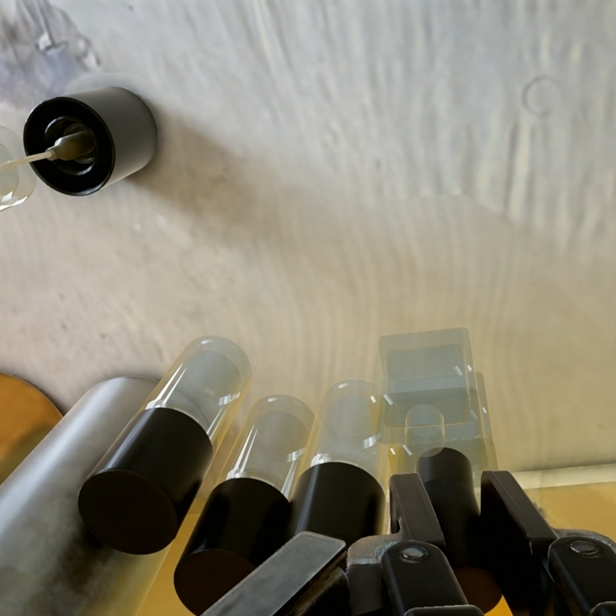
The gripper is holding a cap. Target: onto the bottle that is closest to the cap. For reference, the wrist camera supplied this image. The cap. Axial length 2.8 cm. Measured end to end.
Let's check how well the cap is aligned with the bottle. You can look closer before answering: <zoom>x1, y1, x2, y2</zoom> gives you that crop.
<zoom>290, 326, 580, 616</zoom>
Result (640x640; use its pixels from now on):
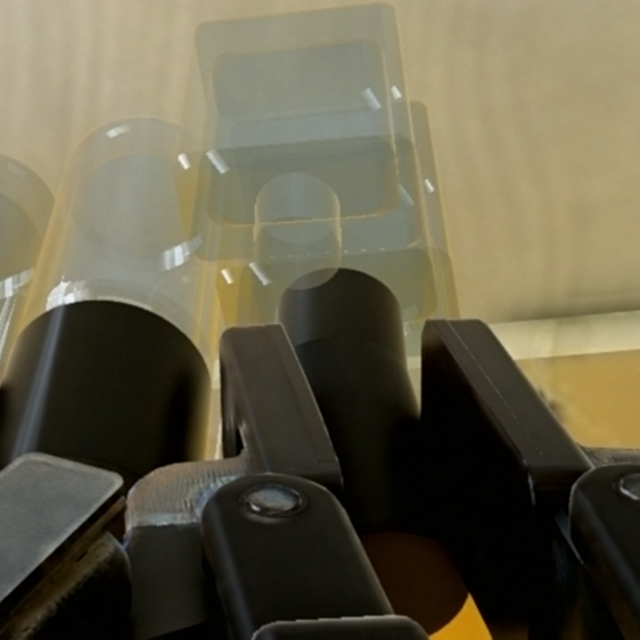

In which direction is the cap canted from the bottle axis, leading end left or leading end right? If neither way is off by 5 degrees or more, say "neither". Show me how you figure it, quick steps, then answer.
Leading end at x=331, y=396
20 mm back along its center line: x=365, y=534
If it were straight, that would be at x=333, y=519
The difference has a component of 32.2 px right
At about 9.48 px/mm, that's 32.2 / 9.48 = 3.4 mm
Its tail end leans asin(3.4 / 20) = 10° that way, so its leading end points left
Answer: left

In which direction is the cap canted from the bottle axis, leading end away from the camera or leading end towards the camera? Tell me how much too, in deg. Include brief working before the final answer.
Leading end at x=331, y=396
20 mm back along its center line: x=365, y=534
If it were straight, that would be at x=333, y=519
The difference has a component of 16.1 px away from the camera
At about 7.12 px/mm, that's 16.1 / 7.12 = 2.3 mm
Its tail end leans asin(2.3 / 20) = 7° that way, so its leading end points towards the camera
Answer: towards, 7 degrees

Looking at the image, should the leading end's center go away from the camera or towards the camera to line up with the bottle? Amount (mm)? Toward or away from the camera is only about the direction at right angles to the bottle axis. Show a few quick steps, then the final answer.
Leading end at x=331, y=396, bottle at x=297, y=253
Gap along the axis ≈ 33.4 mm
Pushed straight on, it lands at x=328, y=239
Its miss has a component of 15.1 px towards the camera
Scale that way ≈ 5.96 px/mm
Offset = 15.1 / 5.96 = 2.5 mm
Answer: away, 2.5 mm

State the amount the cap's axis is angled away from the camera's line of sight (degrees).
47 degrees

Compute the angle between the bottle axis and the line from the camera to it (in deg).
34 degrees

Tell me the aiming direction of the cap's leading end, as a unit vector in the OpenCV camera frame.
[-0.01, -0.49, 0.87]
